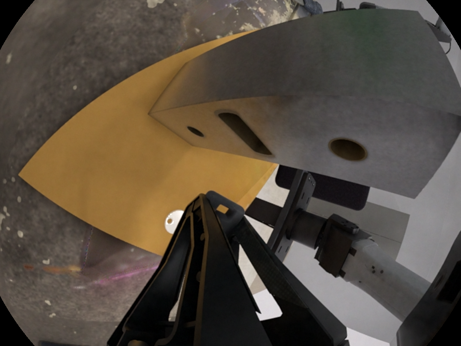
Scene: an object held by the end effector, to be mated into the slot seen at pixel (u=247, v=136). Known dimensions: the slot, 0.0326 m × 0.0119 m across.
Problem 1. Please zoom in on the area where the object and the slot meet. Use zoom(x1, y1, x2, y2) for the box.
zoom(180, 60, 350, 230)
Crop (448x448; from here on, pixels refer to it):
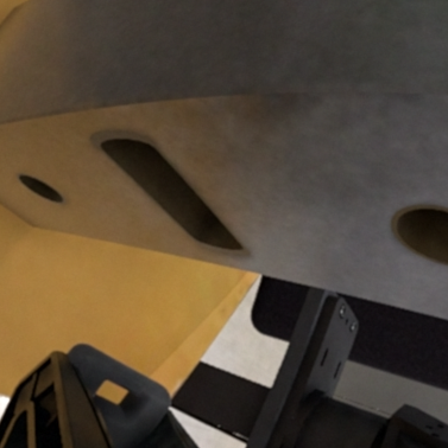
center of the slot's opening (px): (177, 200)
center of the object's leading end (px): (130, 368)
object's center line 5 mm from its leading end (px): (115, 388)
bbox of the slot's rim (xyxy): [91, 137, 248, 253]
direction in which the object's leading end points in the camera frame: [0.59, -0.80, -0.09]
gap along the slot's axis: 28 mm
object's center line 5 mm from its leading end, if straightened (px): (119, 391)
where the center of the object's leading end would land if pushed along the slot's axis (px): (192, 243)

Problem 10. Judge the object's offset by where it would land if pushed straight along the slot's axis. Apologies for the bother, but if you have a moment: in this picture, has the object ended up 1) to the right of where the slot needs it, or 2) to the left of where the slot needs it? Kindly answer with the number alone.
1

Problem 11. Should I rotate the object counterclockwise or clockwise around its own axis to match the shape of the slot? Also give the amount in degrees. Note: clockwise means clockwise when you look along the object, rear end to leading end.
clockwise, 14.1°

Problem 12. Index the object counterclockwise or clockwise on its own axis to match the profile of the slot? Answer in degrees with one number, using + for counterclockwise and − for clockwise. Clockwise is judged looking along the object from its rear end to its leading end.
-14.1

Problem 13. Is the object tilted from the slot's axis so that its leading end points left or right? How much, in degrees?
right, 10.0°

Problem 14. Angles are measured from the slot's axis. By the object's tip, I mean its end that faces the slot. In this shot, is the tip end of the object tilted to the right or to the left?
It's tilted to the right.

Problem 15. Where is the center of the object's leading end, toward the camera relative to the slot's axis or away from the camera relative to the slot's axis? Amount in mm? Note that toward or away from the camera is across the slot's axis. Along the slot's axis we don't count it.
away, 17 mm

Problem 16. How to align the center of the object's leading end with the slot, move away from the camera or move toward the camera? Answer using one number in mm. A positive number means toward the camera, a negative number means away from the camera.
17

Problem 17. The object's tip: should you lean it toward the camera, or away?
away

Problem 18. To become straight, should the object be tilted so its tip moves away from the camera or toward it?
It should be tilted so its tip moves away from the camera.
